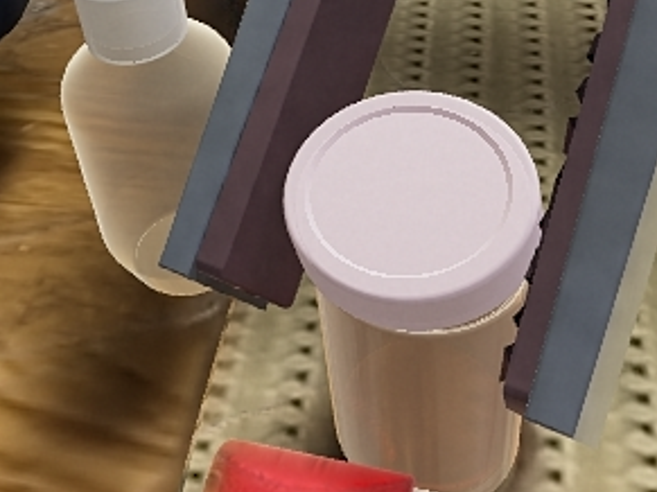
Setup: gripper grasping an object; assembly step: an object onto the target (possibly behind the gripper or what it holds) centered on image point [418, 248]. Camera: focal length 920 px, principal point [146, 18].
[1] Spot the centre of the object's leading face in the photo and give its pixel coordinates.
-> [413, 217]
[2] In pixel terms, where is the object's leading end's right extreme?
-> [543, 212]
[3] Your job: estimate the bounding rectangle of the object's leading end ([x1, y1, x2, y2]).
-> [294, 121, 543, 332]
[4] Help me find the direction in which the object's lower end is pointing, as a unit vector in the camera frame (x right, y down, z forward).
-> [0.33, 0.67, 0.67]
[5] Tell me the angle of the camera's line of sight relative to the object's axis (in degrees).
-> 31.2 deg
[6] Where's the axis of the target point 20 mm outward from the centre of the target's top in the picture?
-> [411, 94]
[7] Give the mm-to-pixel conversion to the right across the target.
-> 10.4
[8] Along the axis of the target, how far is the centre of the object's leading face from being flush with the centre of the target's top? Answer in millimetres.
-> 4 mm
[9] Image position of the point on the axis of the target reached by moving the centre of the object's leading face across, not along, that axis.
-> [417, 217]
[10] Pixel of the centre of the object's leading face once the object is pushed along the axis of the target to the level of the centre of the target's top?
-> [414, 248]
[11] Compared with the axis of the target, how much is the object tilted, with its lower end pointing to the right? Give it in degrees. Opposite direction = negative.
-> 6.0
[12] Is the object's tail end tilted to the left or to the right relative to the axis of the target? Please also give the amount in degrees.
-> left, 6.0 deg
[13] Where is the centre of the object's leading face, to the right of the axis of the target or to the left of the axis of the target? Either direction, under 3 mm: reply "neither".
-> neither
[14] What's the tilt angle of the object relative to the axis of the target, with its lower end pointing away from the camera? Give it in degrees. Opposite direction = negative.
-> 12.7
